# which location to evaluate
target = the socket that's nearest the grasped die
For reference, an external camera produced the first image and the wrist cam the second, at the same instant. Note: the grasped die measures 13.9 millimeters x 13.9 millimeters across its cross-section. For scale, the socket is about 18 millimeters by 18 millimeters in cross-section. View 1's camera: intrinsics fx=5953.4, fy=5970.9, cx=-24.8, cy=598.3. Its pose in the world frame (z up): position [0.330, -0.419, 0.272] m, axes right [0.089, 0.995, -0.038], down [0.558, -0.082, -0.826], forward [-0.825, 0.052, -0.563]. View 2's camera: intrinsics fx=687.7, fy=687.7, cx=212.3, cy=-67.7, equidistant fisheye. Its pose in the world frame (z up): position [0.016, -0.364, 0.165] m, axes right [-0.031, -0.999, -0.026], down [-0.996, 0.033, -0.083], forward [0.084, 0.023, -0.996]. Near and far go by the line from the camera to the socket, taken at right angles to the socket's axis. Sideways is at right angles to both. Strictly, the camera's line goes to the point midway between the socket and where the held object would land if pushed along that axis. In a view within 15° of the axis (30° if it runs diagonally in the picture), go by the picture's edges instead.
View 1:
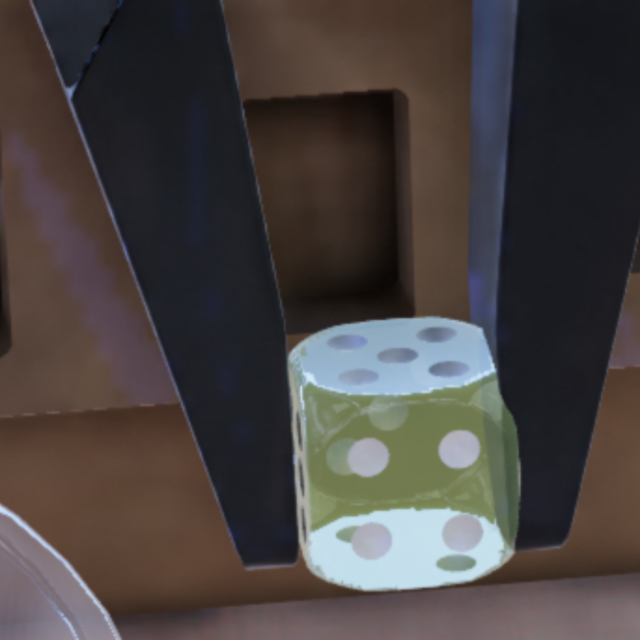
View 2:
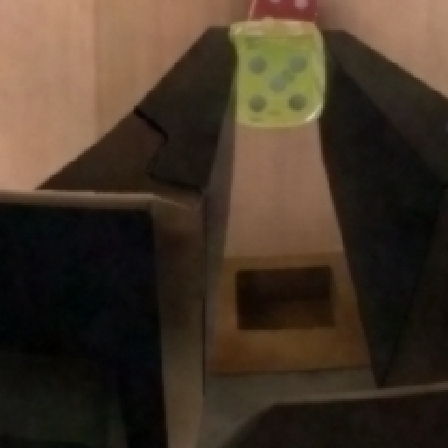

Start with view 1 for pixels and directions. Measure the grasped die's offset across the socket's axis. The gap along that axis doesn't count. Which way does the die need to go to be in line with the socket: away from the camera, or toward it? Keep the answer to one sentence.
It needs to go toward the camera.

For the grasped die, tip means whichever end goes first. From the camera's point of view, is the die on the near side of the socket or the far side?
The far side.

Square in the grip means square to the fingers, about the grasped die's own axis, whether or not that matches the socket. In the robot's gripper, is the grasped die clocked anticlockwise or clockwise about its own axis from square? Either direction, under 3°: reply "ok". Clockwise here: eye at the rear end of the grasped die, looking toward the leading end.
ok

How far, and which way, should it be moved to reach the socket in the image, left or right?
1.1 mm left

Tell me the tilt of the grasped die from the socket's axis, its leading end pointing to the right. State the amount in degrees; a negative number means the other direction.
2

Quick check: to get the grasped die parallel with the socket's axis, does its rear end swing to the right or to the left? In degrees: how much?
Right, 2°

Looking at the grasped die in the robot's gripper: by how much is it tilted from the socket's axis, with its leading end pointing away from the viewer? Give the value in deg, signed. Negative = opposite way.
-3

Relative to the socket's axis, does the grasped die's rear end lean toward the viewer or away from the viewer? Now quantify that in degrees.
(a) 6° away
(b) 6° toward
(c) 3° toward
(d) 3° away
d
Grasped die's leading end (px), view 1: [388, 411]
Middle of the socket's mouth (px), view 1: [288, 216]
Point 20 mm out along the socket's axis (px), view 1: [325, 304]
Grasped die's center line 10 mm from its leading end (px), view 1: [407, 471]
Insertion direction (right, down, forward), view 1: [-0.08, -0.36, 0.93]
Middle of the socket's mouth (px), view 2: [287, 296]
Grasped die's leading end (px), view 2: [273, 112]
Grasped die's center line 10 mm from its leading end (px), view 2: [274, 52]
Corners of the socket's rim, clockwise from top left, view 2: [235, 269], [331, 265], [345, 325], [236, 331]
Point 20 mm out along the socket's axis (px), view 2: [288, 202]
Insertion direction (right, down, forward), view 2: [0.04, 0.99, 0.14]
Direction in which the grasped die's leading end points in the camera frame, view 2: [0.02, 1.00, 0.08]
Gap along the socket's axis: 0.0351 m
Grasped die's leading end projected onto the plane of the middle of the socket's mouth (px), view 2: [274, 288]
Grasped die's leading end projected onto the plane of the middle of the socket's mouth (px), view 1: [319, 249]

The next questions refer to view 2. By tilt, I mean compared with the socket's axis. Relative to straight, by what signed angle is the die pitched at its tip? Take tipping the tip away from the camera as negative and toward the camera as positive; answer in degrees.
+3°

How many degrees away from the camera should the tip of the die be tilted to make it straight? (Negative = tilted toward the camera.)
3°

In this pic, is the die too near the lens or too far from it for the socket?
Too far

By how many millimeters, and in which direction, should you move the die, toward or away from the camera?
2.5 mm toward the camera
